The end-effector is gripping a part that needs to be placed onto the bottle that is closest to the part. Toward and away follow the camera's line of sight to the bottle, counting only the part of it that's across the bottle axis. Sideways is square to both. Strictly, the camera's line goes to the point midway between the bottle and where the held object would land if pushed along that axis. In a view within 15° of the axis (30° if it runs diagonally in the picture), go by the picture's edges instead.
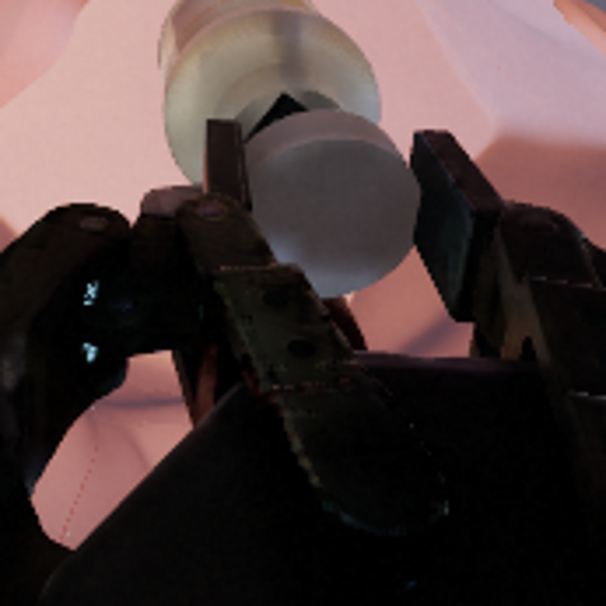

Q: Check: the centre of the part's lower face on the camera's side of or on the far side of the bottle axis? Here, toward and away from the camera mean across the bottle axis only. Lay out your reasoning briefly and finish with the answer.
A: Leading end at (315, 190), bottle at (290, 154)
Gap along the axis ≈ 8.3 mm
Pushed straight on, it lands at (307, 174)
Its miss has a component of 25.9 px away from the camera
Scale that way ≈ 4.07 px/mm
Offset = 25.9 / 4.07 = 6.4 mm
=> Far side
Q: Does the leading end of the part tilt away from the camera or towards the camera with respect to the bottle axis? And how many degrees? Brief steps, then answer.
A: Leading end at (315, 190)
10 mm back along its center line: (325, 217)
If it were straight, that would be at (325, 211)
The difference has a component of 5.5 px away from the camera
At about 4.4 px/mm, that's 5.5 / 4.4 = 1.2 mm
Its rear end leans asin(1.2 / 10) = 7° that way, so its leading end points towards the camera
=> Towards, 7°
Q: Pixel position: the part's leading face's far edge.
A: (347, 255)
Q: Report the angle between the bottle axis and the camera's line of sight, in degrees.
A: 25°
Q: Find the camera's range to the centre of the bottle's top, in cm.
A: 18.0 cm
